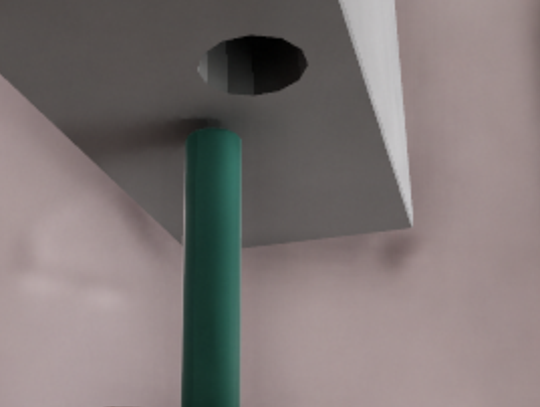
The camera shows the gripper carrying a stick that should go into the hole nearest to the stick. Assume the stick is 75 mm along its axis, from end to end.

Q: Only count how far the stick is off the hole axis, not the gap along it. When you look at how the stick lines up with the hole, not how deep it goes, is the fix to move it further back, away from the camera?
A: No

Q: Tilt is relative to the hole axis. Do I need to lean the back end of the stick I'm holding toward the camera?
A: Yes.

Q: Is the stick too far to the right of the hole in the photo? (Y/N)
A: N
